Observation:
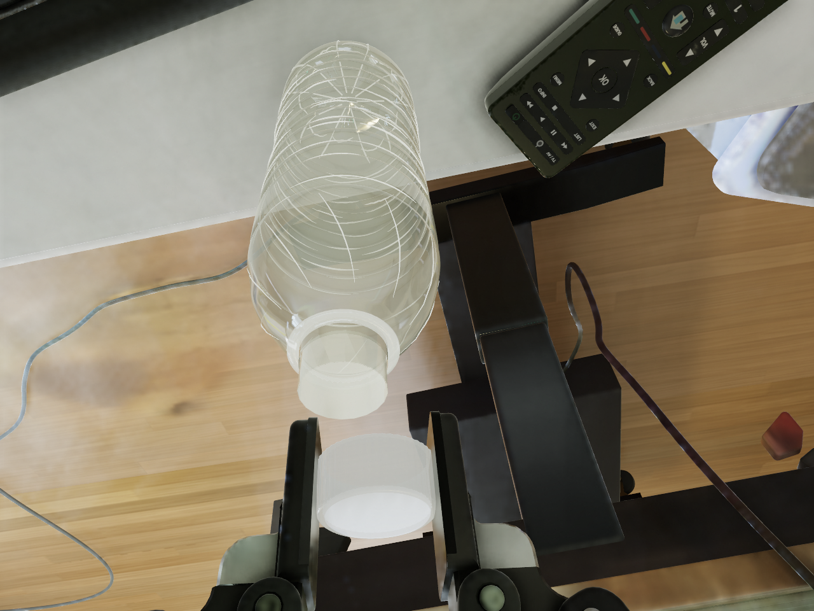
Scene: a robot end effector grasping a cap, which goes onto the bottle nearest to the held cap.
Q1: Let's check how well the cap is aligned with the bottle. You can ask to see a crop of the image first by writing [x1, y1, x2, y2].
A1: [210, 310, 460, 560]
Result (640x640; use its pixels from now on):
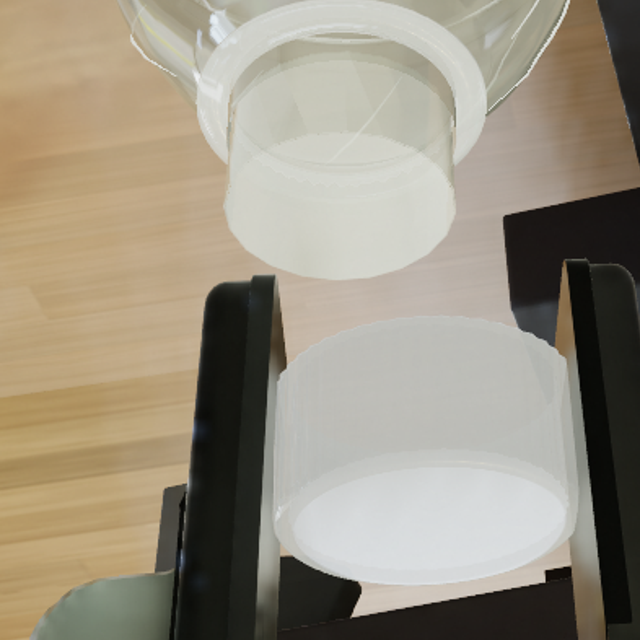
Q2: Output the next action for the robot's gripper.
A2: Tilt the cap's back end 5 degrees to the near side, pivoting on its leading end. Shift the cap 8.3 mm left and 4.9 mm to the near side. Then guide it straight on.
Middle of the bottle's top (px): (340, 210)
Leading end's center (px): (425, 393)
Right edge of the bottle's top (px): (456, 208)
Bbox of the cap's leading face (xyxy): [273, 313, 574, 461]
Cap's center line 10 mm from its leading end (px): (428, 491)
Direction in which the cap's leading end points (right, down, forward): [-0.07, -0.73, 0.68]
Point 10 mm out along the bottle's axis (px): (339, 288)
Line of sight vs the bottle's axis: 50 degrees
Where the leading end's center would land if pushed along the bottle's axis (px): (420, 238)
